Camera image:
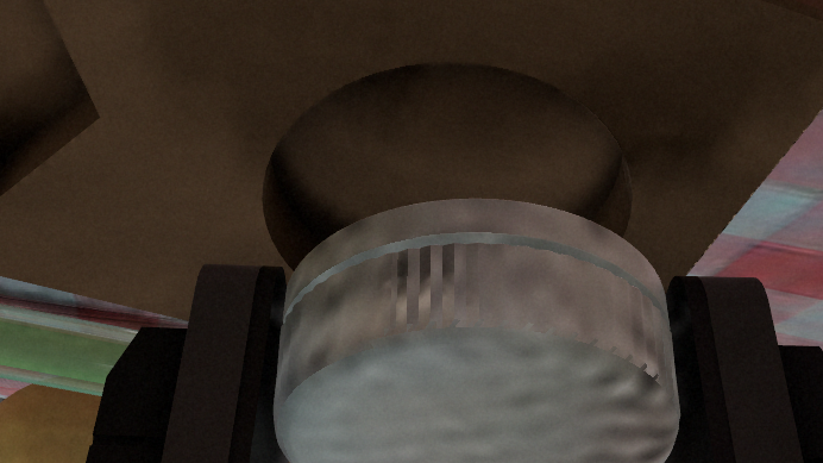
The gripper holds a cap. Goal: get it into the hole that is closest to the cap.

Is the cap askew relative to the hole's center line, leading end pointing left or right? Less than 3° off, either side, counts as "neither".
neither

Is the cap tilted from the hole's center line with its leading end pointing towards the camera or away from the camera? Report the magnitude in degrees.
towards, 6.1°

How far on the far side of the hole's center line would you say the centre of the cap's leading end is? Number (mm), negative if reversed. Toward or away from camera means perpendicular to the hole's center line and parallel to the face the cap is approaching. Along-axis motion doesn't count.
-0.6
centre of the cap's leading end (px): [472, 319]
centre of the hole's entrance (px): [445, 212]
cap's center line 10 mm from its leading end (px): [472, 413]
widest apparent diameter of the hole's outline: 370 px
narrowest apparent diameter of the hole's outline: 266 px
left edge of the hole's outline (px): [263, 215]
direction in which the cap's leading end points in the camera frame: [0.04, -0.79, 0.62]
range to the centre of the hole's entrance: 11.3 cm
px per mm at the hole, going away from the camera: 6.9
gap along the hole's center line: 15.1 mm
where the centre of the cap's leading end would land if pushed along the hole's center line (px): [469, 207]
